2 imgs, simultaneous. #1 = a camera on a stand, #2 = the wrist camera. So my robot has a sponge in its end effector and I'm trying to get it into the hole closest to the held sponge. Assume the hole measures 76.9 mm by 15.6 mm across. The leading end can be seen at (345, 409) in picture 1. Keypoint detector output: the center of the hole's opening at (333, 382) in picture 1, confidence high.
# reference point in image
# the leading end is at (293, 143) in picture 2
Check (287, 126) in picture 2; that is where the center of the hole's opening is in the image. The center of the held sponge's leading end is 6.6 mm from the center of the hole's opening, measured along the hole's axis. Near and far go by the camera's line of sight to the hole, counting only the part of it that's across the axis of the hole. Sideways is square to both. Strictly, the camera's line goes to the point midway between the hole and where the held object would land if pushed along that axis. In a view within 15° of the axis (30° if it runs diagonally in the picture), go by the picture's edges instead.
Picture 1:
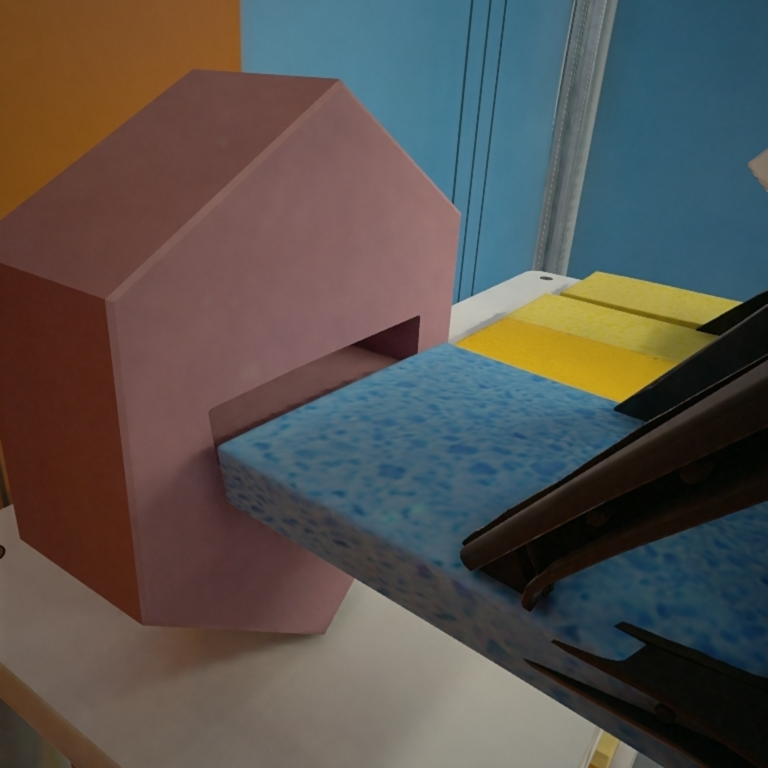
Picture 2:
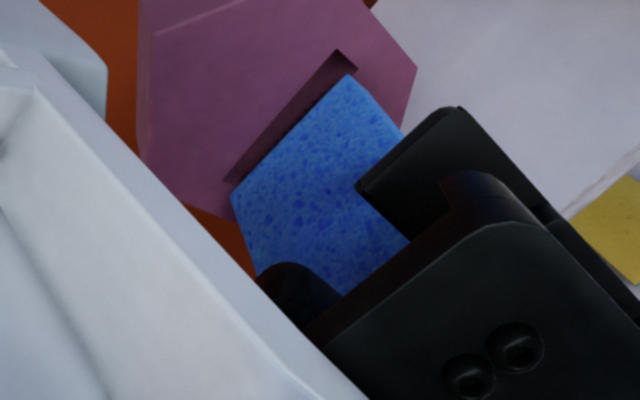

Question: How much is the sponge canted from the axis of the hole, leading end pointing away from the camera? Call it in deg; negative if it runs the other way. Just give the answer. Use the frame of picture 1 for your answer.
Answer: +2
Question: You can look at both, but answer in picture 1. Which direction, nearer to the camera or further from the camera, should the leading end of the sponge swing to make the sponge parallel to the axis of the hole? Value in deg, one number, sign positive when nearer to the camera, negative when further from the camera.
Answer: +2
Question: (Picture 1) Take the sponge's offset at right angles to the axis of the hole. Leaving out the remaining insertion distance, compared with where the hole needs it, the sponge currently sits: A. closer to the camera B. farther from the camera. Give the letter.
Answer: A
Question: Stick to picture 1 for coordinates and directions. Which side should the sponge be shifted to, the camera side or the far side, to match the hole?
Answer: The far side, 1 mm.
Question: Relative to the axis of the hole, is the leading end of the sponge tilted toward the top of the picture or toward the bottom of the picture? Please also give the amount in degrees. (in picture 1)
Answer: 3° up
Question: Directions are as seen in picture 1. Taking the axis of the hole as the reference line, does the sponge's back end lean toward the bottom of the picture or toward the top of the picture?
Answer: down
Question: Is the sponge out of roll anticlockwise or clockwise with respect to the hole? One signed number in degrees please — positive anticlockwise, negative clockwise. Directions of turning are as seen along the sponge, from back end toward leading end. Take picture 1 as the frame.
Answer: +1
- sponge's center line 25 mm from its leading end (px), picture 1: (434, 449)
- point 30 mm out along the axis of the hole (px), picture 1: (442, 420)
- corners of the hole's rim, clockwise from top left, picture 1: (210, 405), (421, 313), (416, 365), (214, 475)
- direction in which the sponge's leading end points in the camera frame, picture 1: [-0.78, -0.32, 0.54]
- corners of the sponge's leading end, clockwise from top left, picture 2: (345, 71), (365, 89), (251, 203), (228, 193)
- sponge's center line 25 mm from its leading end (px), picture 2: (313, 181)
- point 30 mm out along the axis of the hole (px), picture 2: (313, 166)
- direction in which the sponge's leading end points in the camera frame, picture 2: [-0.36, -0.69, 0.63]
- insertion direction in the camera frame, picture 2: [-0.38, -0.64, 0.66]
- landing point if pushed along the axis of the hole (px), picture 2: (288, 135)
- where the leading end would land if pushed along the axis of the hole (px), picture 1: (323, 401)
